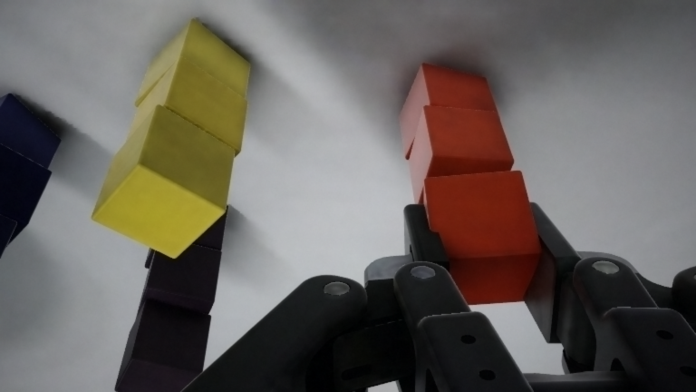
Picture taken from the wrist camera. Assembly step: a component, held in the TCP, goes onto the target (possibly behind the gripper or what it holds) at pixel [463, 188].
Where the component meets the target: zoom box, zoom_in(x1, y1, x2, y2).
zoom_in(330, 0, 690, 360)
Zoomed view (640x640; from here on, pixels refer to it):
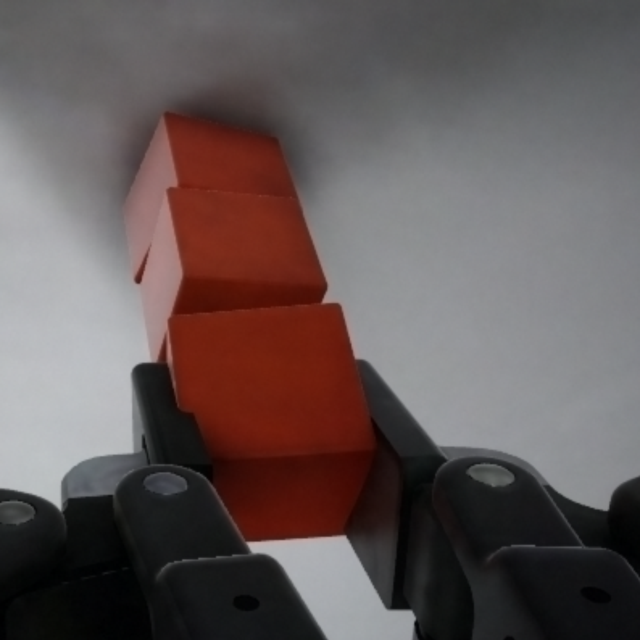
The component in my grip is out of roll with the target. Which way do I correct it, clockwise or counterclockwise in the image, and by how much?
Clockwise, by 14°.
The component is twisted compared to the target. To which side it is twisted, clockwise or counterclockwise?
Counterclockwise
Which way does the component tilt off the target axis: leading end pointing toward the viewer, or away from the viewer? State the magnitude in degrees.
toward, 8 degrees
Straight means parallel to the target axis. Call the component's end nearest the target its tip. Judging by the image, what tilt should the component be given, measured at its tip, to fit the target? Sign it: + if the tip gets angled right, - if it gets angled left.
-3°
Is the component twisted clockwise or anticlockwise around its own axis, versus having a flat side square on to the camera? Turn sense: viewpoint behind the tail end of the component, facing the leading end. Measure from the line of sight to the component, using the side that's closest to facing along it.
clockwise
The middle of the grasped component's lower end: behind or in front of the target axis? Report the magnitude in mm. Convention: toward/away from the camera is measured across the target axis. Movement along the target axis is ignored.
in front, 12.8 mm
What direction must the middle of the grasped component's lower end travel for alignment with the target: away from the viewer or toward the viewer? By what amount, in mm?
away, 12.8 mm
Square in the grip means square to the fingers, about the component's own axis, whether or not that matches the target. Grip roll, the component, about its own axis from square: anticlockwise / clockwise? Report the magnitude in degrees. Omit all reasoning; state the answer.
anticlockwise, 5 degrees
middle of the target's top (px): (238, 334)
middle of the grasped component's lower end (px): (248, 358)
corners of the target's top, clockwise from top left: (184, 273), (331, 286), (286, 389), (151, 379)
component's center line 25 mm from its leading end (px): (273, 498)
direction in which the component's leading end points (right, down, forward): [-0.03, -0.80, 0.61]
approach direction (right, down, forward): [-0.03, -0.70, 0.71]
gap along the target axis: 18.2 mm
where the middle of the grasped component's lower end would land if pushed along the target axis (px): (229, 282)
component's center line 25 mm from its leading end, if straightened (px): (279, 484)
